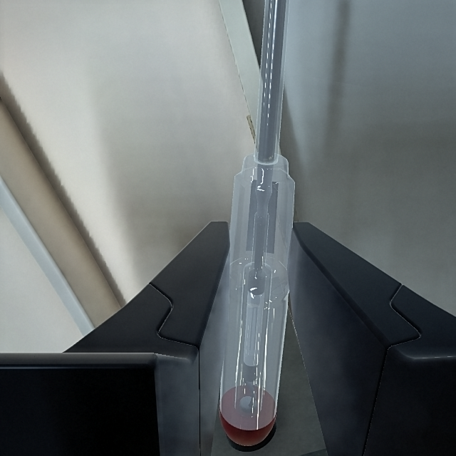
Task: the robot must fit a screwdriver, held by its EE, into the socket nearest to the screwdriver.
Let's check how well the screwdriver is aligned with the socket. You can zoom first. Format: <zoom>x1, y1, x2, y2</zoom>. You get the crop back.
<zoom>120, 236, 340, 456</zoom>
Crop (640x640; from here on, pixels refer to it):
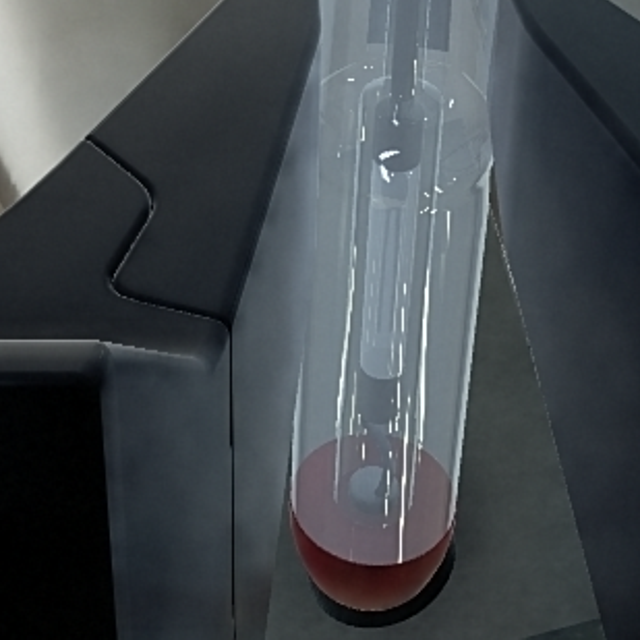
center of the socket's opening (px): (380, 556)
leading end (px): (368, 560)
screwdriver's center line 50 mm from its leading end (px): (400, 119)
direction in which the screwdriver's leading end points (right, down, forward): [-0.03, 0.87, 0.49]
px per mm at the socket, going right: 9.5
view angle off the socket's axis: 38 degrees
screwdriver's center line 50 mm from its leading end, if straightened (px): (194, 163)
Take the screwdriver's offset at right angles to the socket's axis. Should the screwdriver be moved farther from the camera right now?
Yes
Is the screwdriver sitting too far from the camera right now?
No
